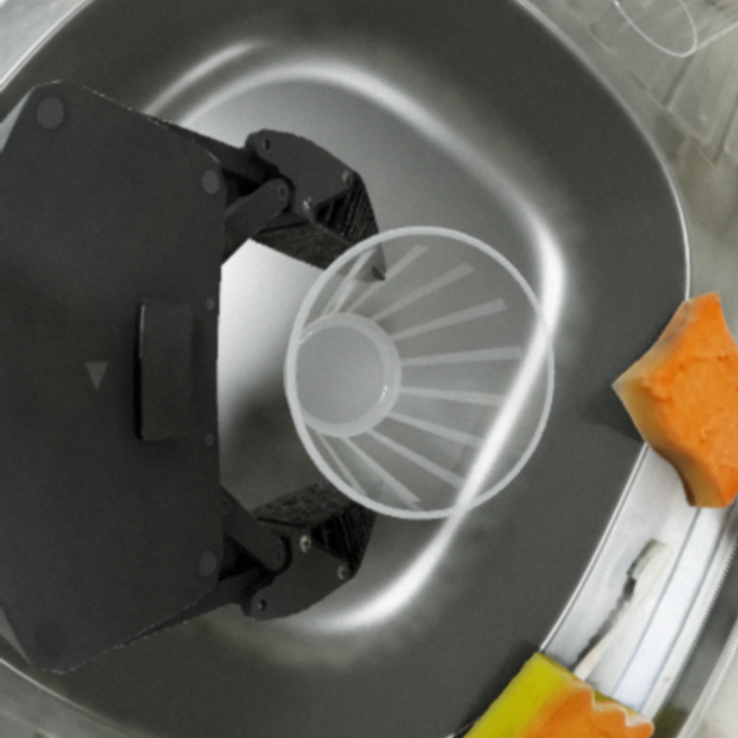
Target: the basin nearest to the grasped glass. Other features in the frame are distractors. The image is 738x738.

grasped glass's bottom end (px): (339, 375)
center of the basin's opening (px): (288, 323)
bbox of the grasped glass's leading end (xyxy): [286, 320, 389, 430]
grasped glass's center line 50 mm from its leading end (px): (364, 374)
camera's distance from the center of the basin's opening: 26.9 cm
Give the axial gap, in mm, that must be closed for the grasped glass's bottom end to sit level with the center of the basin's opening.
Unclear from nearly end-on: probably 0 to 16 mm. A look from the side would help.
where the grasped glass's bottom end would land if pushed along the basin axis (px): (337, 375)
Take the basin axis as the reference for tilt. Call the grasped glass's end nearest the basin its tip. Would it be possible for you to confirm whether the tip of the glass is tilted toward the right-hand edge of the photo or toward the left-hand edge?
It is tilted toward the left-hand edge.
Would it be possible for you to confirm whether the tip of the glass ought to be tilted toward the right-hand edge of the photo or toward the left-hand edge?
It ought to be tilted toward the right-hand edge.
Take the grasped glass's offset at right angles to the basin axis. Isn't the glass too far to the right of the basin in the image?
Yes
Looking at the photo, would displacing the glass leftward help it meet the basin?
Yes
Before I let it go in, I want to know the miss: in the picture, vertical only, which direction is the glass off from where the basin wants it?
Down
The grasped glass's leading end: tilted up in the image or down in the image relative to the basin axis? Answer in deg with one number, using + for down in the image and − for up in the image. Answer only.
0
